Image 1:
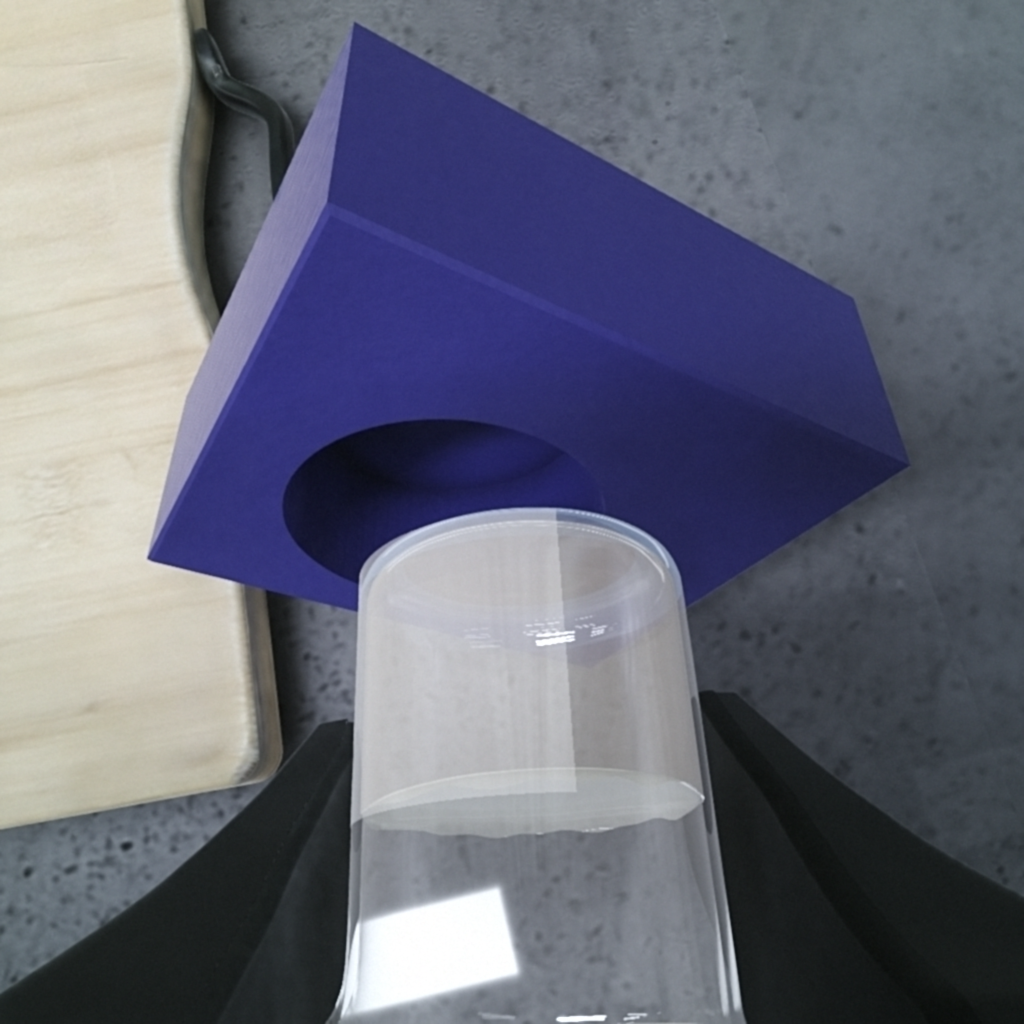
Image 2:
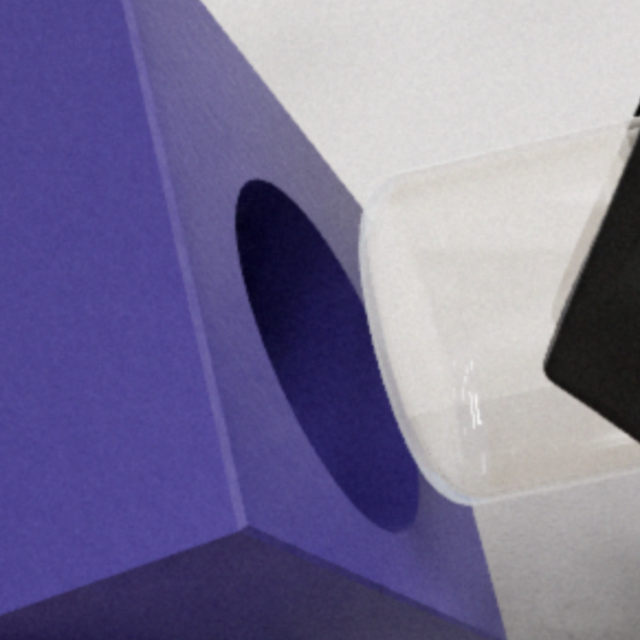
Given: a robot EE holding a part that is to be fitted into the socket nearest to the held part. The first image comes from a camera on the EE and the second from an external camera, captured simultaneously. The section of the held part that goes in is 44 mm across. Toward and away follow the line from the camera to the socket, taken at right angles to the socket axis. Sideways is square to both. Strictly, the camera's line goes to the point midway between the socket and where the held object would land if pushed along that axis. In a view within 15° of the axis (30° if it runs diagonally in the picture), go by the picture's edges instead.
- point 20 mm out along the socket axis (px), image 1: (442, 651)
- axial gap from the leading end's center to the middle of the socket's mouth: 5.9 mm
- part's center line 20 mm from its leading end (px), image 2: (548, 323)

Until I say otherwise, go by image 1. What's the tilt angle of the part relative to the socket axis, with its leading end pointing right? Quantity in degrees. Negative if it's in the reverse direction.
-2

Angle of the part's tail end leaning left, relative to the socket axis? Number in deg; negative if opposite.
-2
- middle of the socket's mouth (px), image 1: (445, 522)

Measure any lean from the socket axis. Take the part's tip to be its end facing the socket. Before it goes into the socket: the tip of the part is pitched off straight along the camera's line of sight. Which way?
Toward the lens
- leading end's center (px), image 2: (405, 354)
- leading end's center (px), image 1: (519, 564)

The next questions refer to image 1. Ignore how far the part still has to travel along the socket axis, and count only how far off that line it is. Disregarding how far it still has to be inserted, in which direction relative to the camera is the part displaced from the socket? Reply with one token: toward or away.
away
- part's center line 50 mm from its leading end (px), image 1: (540, 962)
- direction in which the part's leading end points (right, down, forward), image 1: [-0.04, -0.89, 0.45]
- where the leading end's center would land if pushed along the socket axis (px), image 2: (366, 369)
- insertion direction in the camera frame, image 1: [-0.02, -0.83, 0.56]
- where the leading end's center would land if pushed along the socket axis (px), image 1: (518, 529)
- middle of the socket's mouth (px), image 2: (340, 364)
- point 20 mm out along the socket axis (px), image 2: (485, 310)

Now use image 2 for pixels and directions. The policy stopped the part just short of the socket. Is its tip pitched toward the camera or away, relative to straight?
Its tip is pitched toward the camera.

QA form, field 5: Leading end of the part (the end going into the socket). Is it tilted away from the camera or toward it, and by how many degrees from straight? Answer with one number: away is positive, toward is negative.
-2°
